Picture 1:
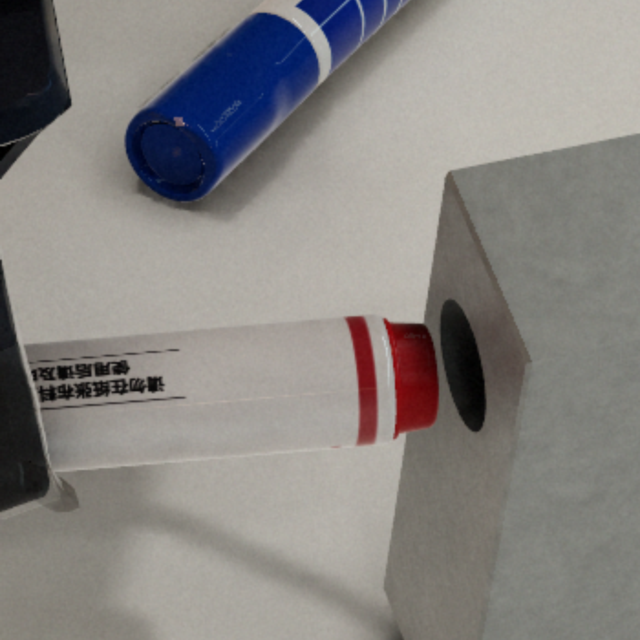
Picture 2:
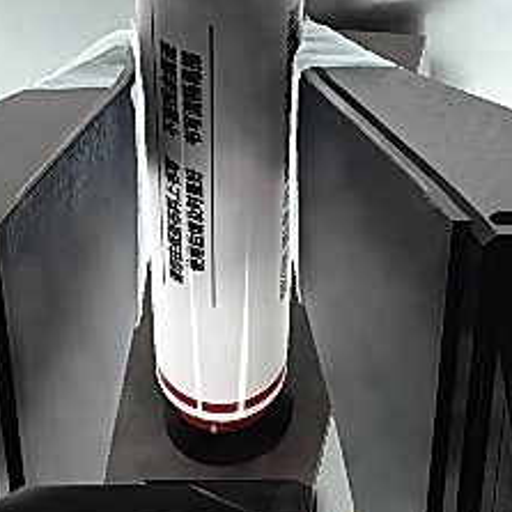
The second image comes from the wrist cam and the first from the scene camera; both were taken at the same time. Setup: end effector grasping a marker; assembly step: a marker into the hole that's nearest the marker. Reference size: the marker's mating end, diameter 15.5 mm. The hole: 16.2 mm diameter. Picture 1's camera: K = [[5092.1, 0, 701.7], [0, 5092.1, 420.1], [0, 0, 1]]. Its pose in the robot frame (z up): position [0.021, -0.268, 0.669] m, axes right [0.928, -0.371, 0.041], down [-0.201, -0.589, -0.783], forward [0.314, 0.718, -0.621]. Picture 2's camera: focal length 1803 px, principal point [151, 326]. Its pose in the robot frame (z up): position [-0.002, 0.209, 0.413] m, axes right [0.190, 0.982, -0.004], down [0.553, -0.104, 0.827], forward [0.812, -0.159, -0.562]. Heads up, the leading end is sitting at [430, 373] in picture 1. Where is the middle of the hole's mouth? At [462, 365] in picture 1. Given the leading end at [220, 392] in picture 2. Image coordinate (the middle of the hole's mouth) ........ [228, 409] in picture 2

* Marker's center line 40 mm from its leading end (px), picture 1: [94, 401]
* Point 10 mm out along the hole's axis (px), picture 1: [383, 382]
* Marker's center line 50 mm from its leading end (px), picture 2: [219, 134]
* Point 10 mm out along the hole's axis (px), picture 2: [215, 365]
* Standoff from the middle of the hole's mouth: 4 mm
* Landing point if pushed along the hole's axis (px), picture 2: [226, 409]
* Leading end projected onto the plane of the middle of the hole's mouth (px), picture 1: [463, 366]

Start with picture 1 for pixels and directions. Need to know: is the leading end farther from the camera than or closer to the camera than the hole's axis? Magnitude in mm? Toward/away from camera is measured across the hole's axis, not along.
0 mm

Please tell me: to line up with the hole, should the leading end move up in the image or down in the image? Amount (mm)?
0 mm

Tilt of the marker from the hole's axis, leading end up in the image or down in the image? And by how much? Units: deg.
Down, 7°

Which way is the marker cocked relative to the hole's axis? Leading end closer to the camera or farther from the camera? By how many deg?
Closer, 6°

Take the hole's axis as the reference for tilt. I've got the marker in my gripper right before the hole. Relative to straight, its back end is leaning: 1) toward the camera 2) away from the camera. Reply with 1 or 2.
2
